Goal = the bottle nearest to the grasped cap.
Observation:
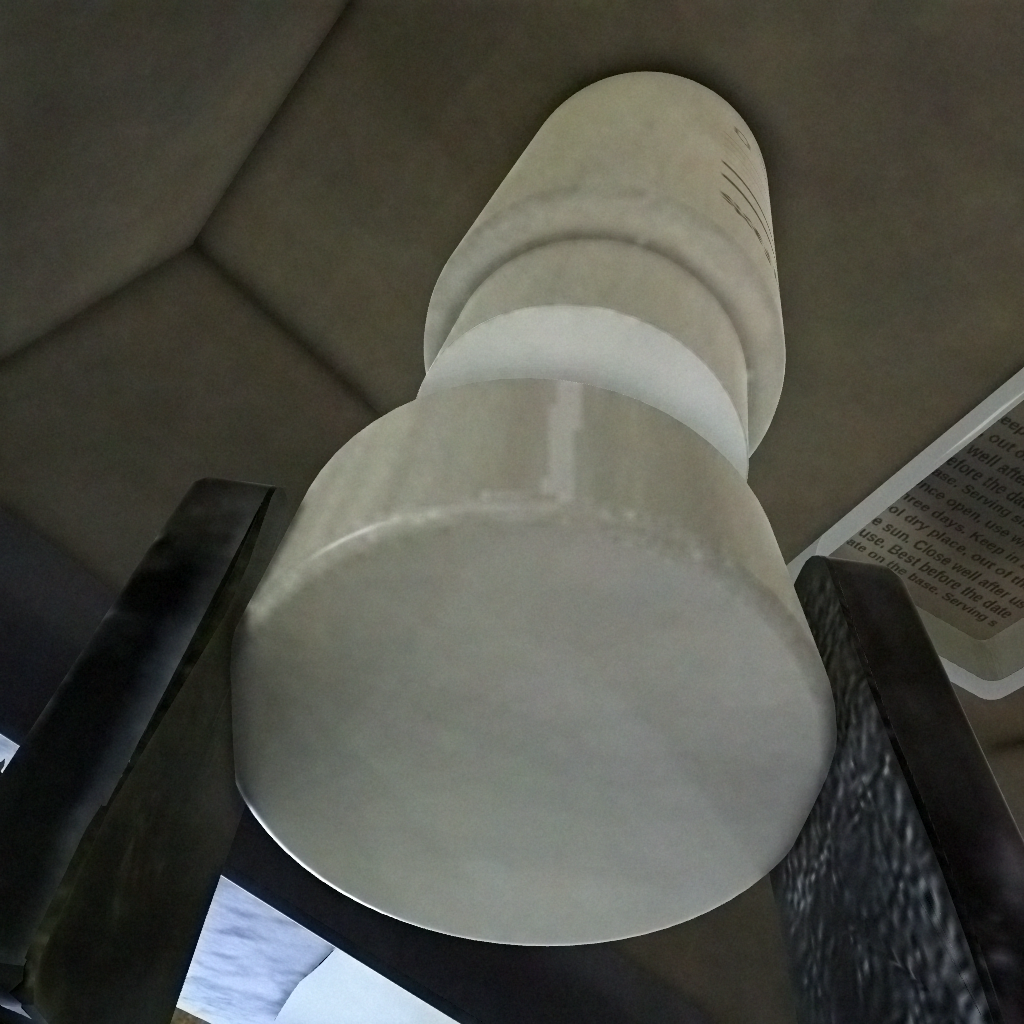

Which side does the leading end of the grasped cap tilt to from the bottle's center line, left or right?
Left
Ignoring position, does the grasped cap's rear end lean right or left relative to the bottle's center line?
Right
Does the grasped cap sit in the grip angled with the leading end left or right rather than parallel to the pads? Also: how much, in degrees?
0.4° left
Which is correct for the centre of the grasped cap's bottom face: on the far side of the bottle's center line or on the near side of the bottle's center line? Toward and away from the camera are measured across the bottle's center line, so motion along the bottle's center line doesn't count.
Near side
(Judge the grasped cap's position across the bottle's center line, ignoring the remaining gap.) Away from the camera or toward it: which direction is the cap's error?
Toward the camera.
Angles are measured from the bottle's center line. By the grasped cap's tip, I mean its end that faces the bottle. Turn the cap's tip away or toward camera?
toward
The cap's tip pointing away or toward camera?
away
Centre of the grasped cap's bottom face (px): [531, 610]
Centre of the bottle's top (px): [574, 467]
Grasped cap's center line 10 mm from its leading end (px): [527, 688]
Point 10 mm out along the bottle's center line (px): [560, 519]
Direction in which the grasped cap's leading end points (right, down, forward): [0.05, -0.53, 0.85]
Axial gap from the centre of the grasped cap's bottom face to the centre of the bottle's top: 26.7 mm
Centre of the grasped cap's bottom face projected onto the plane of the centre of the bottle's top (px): [574, 449]
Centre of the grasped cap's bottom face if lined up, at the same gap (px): [532, 629]
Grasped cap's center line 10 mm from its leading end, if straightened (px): [508, 696]
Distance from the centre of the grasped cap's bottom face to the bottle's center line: 2.6 mm
